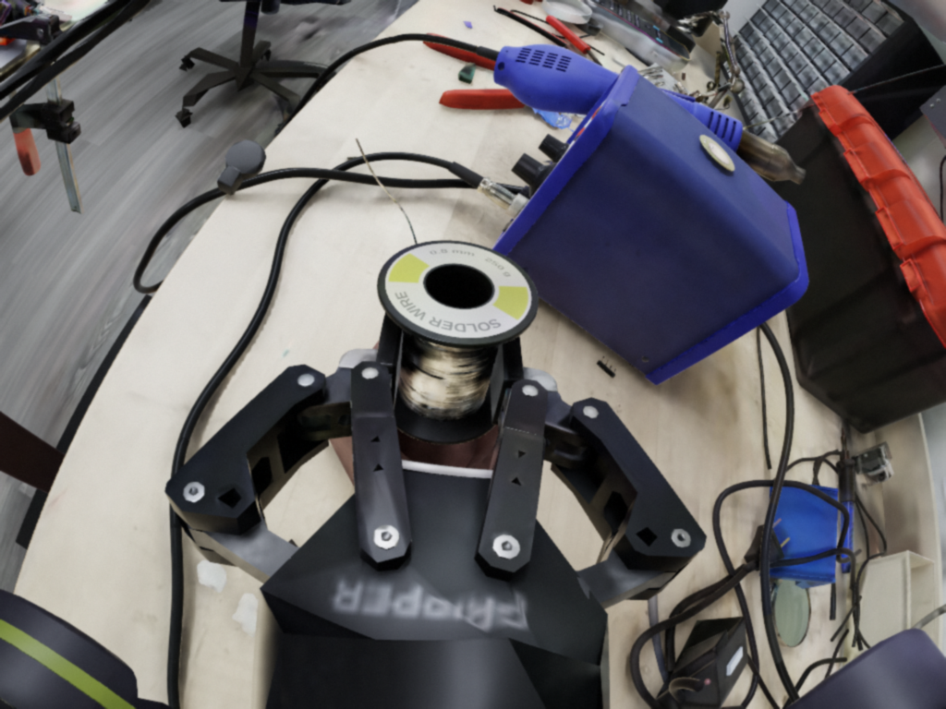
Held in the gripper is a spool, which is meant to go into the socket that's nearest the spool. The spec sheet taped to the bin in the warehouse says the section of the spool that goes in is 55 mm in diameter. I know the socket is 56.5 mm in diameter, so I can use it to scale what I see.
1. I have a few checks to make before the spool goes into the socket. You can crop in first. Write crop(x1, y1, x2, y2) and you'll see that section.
crop(300, 160, 750, 610)
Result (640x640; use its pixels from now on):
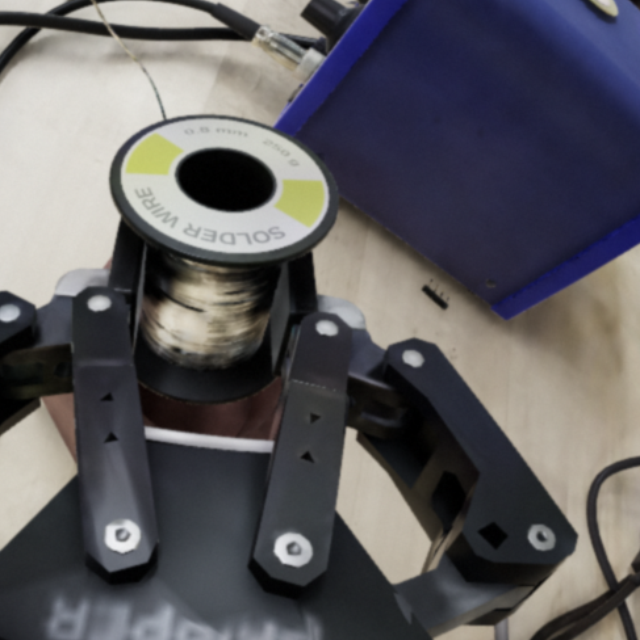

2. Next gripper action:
Tilt the spool's rear end 14° to the right and 17° toward the bottom of the picture, pivoting on its leading end. Move the spool 5 mm to the right and 4 mm toward the bottom of the picture. Then guide it straight in.

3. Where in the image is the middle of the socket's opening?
[203, 352]

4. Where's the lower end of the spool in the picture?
[201, 325]

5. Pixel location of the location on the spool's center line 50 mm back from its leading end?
[224, 192]

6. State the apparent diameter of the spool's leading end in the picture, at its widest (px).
187 px

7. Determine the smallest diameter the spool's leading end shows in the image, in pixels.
146 px

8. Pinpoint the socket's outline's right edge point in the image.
[287, 364]

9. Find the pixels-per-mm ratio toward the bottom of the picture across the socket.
3.1

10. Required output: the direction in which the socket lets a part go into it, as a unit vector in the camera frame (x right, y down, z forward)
[-0.40, 0.42, 0.82]

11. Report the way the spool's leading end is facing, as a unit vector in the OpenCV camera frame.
[-0.15, 0.68, 0.71]

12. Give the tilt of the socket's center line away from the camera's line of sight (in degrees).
28°

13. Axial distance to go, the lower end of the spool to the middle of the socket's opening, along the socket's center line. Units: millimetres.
11 mm

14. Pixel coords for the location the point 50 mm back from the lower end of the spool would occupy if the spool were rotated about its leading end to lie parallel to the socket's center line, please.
[277, 247]

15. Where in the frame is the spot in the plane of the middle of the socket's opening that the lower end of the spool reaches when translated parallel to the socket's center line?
[188, 338]

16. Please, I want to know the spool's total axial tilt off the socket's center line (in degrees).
22°
